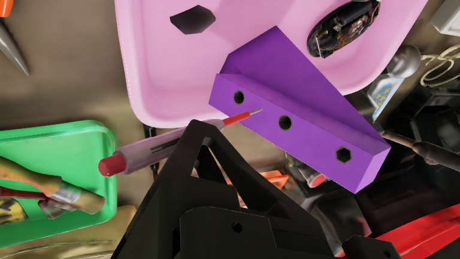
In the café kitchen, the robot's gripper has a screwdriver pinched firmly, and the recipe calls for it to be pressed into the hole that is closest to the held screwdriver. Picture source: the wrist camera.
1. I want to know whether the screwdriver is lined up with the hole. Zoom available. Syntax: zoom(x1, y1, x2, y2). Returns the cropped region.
zoom(240, 60, 340, 160)
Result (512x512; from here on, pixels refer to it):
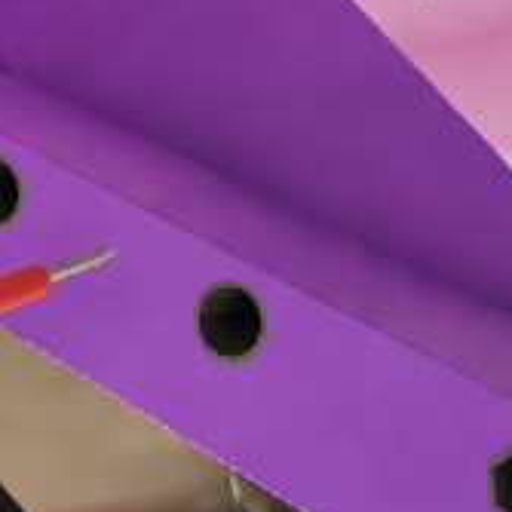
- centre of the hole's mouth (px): [229, 321]
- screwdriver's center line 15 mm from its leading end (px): [62, 268]
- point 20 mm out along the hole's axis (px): [150, 334]
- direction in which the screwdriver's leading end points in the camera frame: [0.55, -0.23, 0.80]
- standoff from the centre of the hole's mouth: 12.4 mm
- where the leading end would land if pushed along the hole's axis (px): [163, 244]
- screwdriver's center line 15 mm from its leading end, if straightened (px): [49, 255]
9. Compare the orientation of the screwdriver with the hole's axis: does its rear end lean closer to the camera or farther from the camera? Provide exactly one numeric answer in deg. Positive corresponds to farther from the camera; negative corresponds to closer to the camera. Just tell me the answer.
-6.8
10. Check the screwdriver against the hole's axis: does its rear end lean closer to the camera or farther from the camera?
closer
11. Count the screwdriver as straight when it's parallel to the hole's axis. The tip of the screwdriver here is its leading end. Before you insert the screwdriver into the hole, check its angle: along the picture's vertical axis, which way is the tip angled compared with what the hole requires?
Up
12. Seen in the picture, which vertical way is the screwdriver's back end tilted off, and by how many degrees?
Down, 8.0°
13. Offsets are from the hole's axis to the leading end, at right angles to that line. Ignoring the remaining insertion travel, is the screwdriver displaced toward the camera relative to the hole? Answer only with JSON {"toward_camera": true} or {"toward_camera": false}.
{"toward_camera": false}
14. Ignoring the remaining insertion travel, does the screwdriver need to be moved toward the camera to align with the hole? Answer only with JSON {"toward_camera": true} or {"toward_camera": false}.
{"toward_camera": true}
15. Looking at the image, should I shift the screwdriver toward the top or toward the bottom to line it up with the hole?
Shift it toward the bottom of the image.
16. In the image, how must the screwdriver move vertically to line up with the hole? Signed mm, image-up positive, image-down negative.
-12.3 mm
